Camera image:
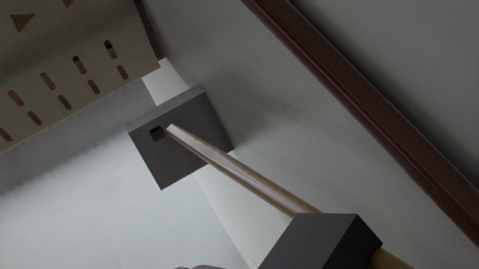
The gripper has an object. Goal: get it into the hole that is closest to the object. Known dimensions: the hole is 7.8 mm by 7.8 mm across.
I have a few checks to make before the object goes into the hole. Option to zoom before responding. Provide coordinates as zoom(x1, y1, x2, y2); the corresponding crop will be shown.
zoom(120, 70, 220, 170)
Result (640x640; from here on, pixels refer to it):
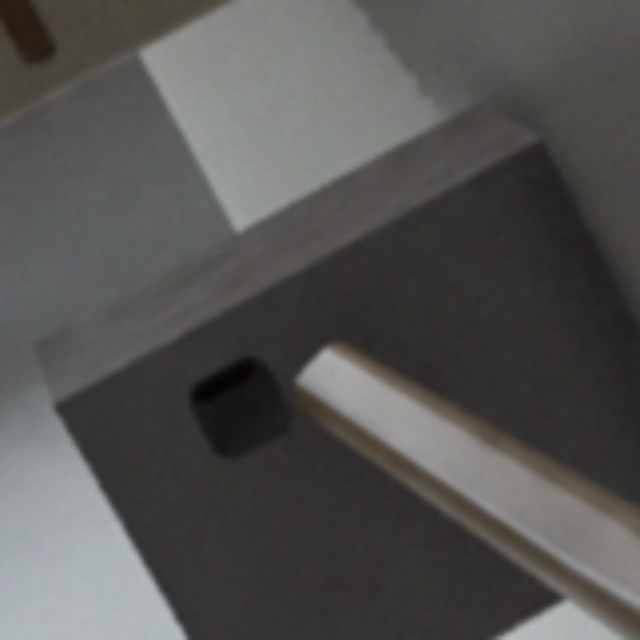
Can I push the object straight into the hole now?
No. Swing the object's rear end 3 degrees left and 3 degrees down in the image, pivoting on its leading end. Twist it 16 degrees clockwise, as seen from its rear end. Shift the object 5.3 mm left and 6.0 mm down in the image. Then push it straight in.
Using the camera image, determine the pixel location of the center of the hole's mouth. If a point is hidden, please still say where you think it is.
[240, 408]
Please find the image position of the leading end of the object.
[337, 386]
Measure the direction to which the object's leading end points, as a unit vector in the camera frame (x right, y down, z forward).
[-0.29, -0.12, 0.95]
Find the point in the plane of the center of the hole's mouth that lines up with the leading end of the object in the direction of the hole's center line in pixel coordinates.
[300, 339]
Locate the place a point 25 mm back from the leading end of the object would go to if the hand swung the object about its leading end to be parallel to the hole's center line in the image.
[380, 442]
